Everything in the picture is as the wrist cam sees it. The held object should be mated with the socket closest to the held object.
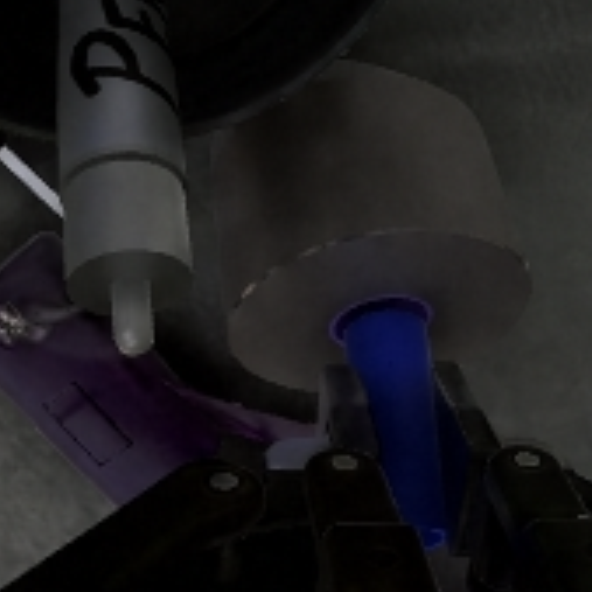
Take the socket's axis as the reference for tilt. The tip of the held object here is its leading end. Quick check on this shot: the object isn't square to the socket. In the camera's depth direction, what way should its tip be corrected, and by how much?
Toward the camera, 4°
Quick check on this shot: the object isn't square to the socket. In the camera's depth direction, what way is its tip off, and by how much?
Away from the camera, 4°
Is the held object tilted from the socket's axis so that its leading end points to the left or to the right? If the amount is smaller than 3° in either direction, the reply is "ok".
Right
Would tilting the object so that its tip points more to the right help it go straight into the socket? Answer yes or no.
no
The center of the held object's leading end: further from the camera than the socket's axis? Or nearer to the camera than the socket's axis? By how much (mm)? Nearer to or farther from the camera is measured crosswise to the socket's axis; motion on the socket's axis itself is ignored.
Nearer, 0.1 mm
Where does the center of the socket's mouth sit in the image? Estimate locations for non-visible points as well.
(381, 323)
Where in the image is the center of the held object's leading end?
(385, 332)
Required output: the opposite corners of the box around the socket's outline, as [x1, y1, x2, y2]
[334, 297, 427, 347]
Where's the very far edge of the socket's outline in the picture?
(385, 345)
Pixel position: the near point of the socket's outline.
(376, 299)
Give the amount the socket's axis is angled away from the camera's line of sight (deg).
61°
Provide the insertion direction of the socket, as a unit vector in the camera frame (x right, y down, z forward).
[-0.09, -0.82, 0.56]
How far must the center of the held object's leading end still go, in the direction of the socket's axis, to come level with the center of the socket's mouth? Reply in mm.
2.3 mm
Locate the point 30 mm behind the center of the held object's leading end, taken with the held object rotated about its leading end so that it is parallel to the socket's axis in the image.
(411, 468)
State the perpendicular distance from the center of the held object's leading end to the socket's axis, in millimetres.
0.4 mm
